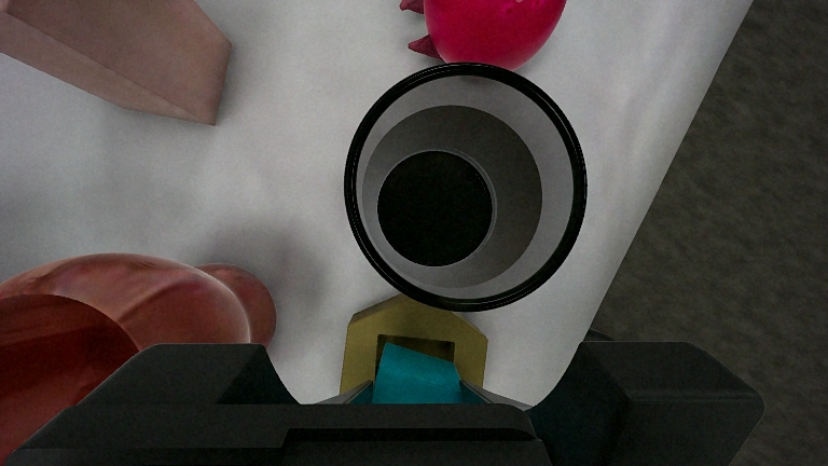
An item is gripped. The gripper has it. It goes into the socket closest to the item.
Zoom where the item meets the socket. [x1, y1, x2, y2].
[310, 300, 470, 460]
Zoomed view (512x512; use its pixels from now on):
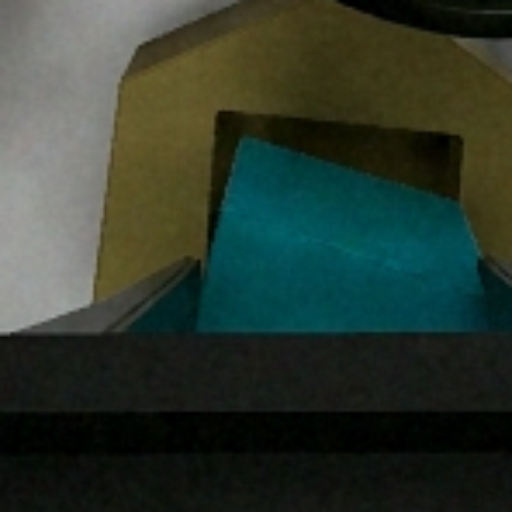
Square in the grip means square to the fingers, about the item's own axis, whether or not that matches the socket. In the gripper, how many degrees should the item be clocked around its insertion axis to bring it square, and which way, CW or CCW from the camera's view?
18° CCW
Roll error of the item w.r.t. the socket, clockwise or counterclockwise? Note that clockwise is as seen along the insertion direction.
Clockwise
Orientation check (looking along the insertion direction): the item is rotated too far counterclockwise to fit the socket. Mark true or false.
False
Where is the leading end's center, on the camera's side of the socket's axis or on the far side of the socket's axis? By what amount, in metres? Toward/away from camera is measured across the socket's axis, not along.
Far side, 0.0046 m
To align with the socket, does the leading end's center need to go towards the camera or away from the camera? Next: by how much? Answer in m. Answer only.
Towards, 0.0046 m
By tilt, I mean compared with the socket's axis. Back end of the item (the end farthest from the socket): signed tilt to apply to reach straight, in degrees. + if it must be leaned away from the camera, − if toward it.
4°
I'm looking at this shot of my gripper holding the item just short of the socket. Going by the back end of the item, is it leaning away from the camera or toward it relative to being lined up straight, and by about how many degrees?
Toward the camera, 4°
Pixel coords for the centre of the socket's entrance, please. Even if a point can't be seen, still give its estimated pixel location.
[332, 237]
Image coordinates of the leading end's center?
[325, 271]
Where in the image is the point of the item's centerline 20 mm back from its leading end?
[329, 326]
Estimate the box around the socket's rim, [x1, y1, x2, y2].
[188, 109, 473, 363]
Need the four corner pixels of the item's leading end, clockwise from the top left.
[242, 131], [471, 203], [410, 413], [176, 341]
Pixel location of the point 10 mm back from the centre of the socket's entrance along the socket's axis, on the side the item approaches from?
[335, 264]
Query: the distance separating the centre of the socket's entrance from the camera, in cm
19.5 cm
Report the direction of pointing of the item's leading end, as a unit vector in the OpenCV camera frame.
[-0.04, 0.08, 1.00]
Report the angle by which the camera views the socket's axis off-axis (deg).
26 degrees
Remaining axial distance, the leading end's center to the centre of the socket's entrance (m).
0.0034 m
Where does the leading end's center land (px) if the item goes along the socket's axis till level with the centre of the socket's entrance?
[324, 262]
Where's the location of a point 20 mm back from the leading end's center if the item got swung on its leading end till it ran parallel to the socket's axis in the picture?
[331, 335]
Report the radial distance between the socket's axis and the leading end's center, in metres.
0.0050 m
